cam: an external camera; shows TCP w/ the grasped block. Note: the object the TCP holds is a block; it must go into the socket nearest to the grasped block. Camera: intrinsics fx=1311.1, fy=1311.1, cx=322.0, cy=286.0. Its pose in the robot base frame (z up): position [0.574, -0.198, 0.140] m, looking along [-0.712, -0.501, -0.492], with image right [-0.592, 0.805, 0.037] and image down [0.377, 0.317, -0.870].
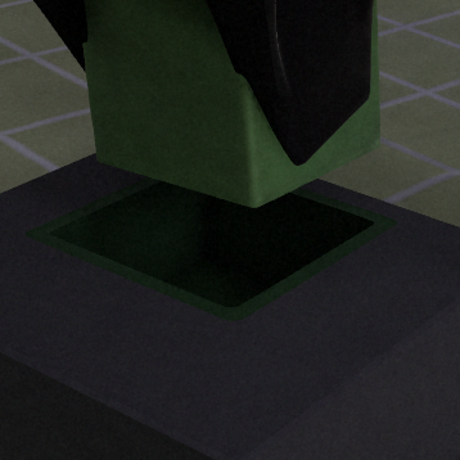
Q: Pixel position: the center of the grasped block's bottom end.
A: [240, 153]
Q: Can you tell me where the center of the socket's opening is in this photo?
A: [215, 227]
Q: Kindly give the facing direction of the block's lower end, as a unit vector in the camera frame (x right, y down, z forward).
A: [0.01, 0.89, 0.45]
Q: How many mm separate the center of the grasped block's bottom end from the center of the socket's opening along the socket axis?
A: 12.0 mm
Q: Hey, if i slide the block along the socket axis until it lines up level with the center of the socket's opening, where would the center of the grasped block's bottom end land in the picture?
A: [240, 215]
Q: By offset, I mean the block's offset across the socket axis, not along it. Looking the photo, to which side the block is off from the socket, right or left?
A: Right
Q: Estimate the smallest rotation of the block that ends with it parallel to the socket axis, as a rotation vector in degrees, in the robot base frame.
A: [-4, 1, 0]
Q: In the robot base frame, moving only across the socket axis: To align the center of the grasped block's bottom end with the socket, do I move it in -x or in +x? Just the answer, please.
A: +x
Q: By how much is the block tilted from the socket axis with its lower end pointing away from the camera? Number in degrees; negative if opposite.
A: -3
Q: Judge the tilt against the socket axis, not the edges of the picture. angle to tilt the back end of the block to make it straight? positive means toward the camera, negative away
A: +3°
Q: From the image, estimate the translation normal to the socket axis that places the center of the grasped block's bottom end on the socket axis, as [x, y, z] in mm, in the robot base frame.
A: [6.4, -0.3, 0.0]
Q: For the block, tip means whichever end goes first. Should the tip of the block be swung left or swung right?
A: It should be swung left.
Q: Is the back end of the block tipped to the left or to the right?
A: left
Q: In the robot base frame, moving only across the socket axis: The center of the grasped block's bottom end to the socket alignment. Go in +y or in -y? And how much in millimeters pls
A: -y, 0.3 mm
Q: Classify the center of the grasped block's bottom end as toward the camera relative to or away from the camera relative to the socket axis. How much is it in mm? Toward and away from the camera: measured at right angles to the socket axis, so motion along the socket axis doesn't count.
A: away, 4.7 mm
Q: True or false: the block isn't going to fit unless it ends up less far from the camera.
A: True
